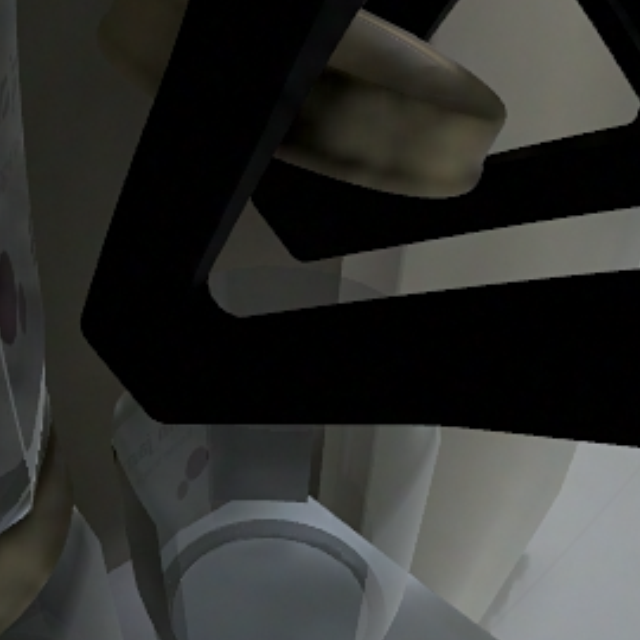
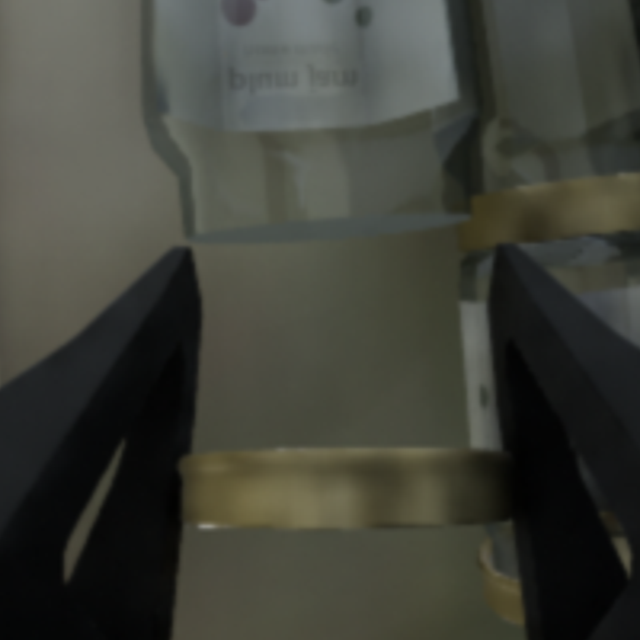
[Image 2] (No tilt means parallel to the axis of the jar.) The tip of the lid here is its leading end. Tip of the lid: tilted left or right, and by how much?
Right by 4°

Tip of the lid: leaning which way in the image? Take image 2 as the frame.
Right

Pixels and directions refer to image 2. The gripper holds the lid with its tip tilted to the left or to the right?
The tip is tilted to the right.

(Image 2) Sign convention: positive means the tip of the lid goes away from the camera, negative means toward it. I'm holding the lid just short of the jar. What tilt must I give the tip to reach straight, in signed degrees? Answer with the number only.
-18
